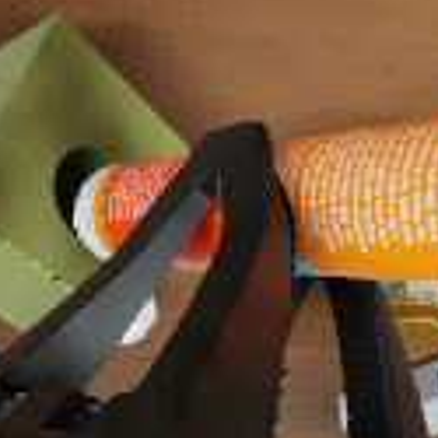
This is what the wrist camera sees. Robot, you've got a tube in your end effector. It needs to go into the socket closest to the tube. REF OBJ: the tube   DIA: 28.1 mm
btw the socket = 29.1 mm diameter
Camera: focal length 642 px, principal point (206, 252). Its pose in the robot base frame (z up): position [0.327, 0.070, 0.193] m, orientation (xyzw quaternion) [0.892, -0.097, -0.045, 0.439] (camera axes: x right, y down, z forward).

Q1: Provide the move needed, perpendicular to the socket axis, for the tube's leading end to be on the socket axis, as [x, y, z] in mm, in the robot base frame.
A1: [-0.5, 4.7, -5.0]
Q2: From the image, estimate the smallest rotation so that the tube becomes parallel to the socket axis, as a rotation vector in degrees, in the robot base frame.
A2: [-4, 10, -3]
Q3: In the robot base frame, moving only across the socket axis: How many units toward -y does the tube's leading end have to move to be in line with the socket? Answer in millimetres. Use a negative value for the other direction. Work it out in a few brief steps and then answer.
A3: Move toward the bottom of the picture ≈ -6.9 mm, along [0.10, -0.71, 0.69]
Move further from the camera ≈ 0.4 mm, along [0.50, -0.57, -0.65]
y: -6.9 × -0.71 + 0.4 × -0.57 = 4.7 mm
Final answer: -4.7
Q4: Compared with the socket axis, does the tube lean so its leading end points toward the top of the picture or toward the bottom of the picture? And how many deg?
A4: 6 degrees up
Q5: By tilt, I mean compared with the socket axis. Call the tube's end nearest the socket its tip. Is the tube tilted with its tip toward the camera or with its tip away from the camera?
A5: It's tilted 10° with its tip away from the camera.
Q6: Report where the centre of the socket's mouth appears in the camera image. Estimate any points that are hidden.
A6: (95, 195)
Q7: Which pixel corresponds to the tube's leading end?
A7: (116, 214)
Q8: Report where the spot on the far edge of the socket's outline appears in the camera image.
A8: (130, 186)
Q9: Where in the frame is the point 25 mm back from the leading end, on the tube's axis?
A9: (171, 212)
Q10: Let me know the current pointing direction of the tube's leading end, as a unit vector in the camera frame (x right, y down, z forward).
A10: [-0.66, -0.02, 0.75]
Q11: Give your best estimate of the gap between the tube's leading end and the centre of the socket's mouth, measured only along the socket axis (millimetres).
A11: 7.1
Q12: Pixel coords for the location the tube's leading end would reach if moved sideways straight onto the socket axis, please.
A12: (111, 190)
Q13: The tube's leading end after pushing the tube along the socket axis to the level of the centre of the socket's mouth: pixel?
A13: (100, 218)
